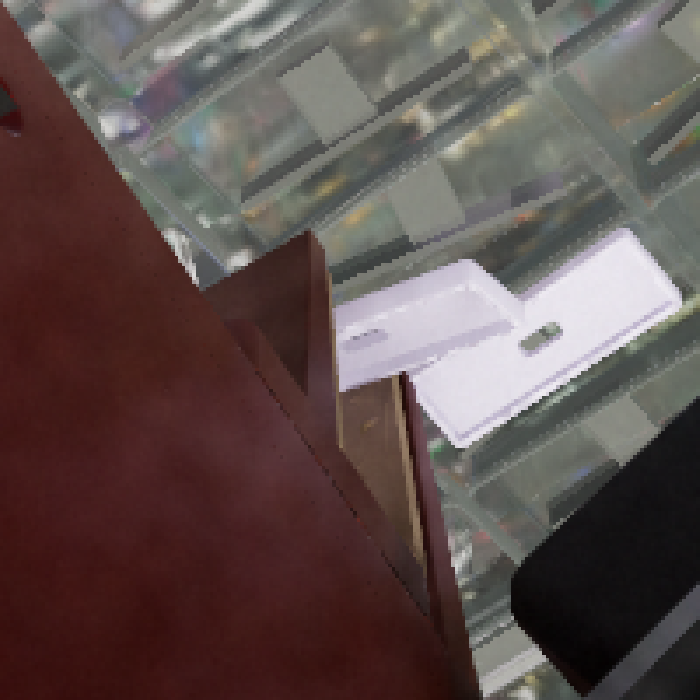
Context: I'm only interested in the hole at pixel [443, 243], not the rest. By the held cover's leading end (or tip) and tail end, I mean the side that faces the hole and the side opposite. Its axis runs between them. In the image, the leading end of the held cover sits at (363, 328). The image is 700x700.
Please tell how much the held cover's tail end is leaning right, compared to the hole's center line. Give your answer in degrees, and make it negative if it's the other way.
-9

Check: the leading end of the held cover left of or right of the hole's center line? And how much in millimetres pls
left, 11.2 mm

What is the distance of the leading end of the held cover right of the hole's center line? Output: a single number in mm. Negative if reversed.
-11.2

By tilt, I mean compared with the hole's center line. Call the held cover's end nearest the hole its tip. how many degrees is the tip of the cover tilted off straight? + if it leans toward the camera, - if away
+20°

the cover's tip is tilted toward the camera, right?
yes
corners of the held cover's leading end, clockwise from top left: (208, 351), (469, 254), (528, 303), (270, 392)
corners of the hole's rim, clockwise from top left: (257, 278), (533, 92), (629, 208), (360, 382)
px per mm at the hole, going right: 8.2
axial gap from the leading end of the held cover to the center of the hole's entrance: 14.4 mm
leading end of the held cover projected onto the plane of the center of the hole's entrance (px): (351, 252)
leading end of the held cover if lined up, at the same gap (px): (461, 317)
